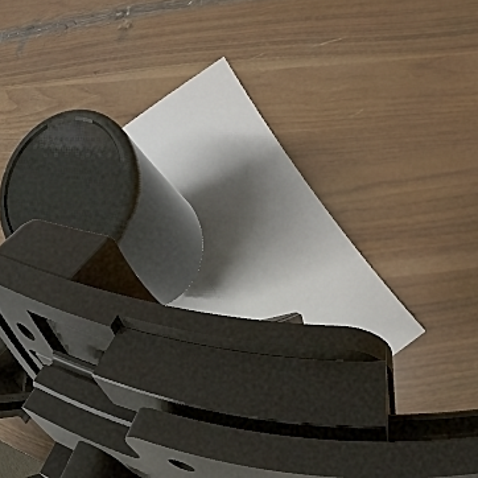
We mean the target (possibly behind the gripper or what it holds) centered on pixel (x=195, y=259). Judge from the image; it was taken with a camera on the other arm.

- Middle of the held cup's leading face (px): x=143, y=244
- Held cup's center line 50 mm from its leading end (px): x=108, y=221
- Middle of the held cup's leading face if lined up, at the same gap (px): x=167, y=253
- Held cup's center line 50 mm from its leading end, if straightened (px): x=100, y=233
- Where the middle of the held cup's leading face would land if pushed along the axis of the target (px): x=173, y=251

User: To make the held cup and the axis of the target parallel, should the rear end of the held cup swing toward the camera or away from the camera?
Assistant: Away

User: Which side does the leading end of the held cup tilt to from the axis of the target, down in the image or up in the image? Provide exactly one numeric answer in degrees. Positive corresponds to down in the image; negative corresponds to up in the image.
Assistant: 9

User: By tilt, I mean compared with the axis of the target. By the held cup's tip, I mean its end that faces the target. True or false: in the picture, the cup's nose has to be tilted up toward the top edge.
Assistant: True

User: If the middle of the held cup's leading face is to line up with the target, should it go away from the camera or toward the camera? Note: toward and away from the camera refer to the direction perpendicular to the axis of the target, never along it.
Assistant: Toward
